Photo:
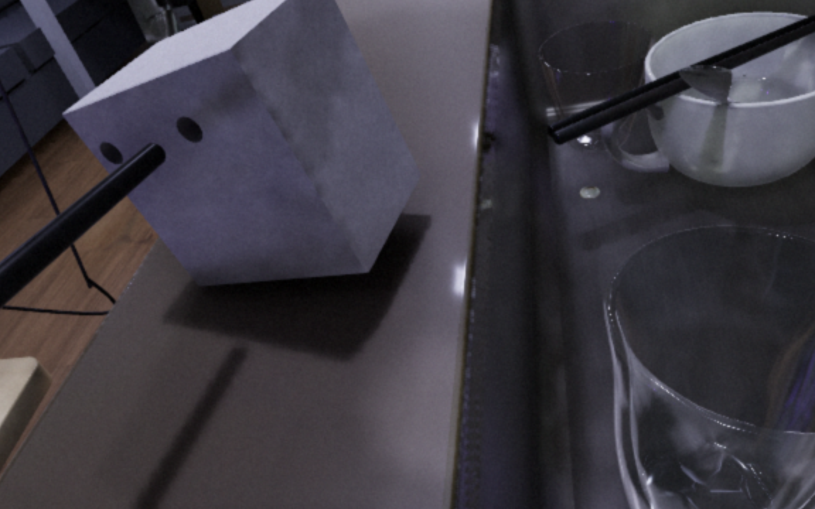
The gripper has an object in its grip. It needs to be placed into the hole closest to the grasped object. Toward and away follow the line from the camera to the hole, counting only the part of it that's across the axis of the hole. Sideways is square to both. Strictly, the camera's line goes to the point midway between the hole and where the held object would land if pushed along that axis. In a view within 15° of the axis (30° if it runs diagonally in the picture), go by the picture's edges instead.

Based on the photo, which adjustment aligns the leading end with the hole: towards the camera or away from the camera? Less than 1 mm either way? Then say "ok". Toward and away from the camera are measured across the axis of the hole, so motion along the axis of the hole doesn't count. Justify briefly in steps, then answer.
Leading end at (158, 151), hole at (189, 129)
Gap along the axis ≈ 4.6 mm
Pushed straight in, it lands at (171, 138)
Its miss has a component of 18.3 px away from the camera
Scale that way ≈ 3.15 px/mm
Offset = 18.3 / 3.15 = 5.8 mm
Answer: Towards
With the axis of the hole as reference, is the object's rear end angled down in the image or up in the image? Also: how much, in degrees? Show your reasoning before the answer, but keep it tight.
Leading end at (158, 151)
30 mm back along its center line: (45, 246)
If it were straight, that would be at (47, 254)
The difference has a component of 7.4 px up in the image
At about 6.56 px/mm, that's 7.4 / 6.56 = 1.1 mm
Its rear end leans asin(1.1 / 30) = 2° that way, so its leading end points down in the image
Answer: Up, 2 degrees
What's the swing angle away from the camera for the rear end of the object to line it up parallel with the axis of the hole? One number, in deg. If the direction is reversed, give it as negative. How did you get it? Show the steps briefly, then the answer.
Leading end at (158, 151)
30 mm back along its center line: (45, 246)
If it were straight, that would be at (47, 254)
The difference has a component of 5.1 px towards the camera
At about 2.62 px/mm, that's 5.1 / 2.62 = 1.9 mm
Its rear end leans asin(1.9 / 30) = 4° that way, so its leading end points away from the camera
Answer: 4
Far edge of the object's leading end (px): (152, 156)
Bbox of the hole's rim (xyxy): [176, 116, 202, 142]
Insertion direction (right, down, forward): [0.38, -0.65, 0.66]
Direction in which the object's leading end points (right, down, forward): [0.36, -0.60, 0.72]
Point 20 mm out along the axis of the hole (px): (123, 192)
